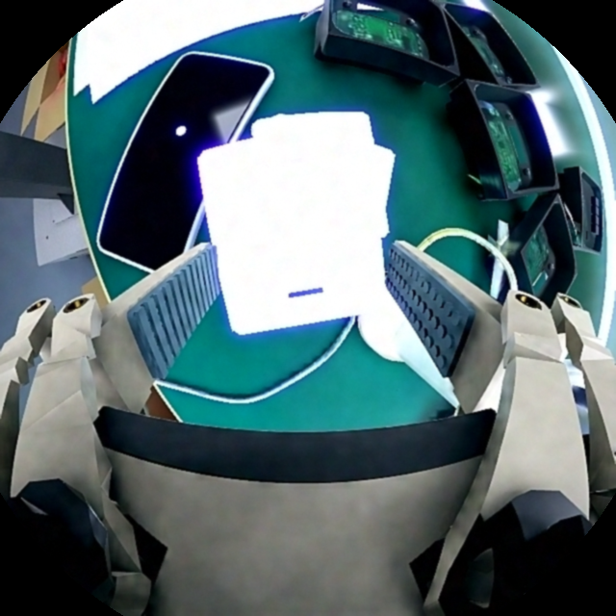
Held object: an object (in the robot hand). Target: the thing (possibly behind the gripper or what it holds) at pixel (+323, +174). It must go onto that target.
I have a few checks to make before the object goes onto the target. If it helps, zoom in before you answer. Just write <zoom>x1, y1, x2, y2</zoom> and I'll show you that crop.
<zoom>60, 40, 430, 410</zoom>
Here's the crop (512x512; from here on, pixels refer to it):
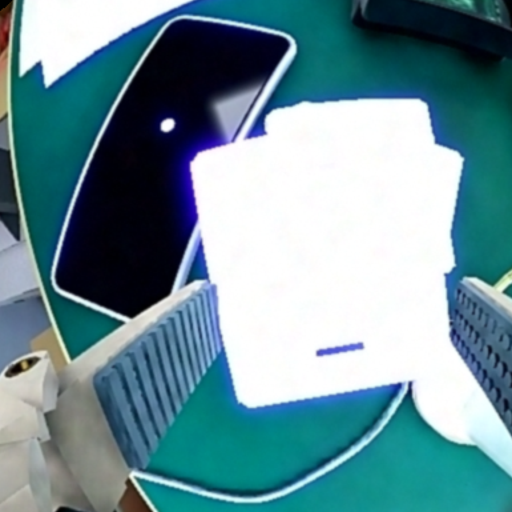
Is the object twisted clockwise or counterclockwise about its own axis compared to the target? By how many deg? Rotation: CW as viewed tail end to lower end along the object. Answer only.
0°
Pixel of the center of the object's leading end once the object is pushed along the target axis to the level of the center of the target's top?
x=318, y=262
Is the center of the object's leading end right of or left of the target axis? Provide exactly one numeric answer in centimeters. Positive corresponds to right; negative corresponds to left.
-1.74
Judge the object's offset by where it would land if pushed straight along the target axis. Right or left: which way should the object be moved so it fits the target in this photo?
right
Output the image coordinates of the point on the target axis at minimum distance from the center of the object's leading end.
x=386, y=157
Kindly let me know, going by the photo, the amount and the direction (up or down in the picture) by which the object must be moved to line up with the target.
Up, 30.5 mm
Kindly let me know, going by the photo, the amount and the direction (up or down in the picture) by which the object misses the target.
Down, 30.5 mm
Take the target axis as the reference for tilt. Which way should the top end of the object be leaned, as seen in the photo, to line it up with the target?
Right
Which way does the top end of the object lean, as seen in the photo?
Left
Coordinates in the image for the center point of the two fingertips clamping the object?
x=335, y=301
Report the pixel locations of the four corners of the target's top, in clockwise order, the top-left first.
x=264, y=110, x=425, y=98, x=456, y=272, x=294, y=297
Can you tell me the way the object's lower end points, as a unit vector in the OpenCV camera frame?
[-0.06, -0.30, 0.95]
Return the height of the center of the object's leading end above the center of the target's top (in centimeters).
3.64
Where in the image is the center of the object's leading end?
x=324, y=259
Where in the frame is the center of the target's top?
x=364, y=186
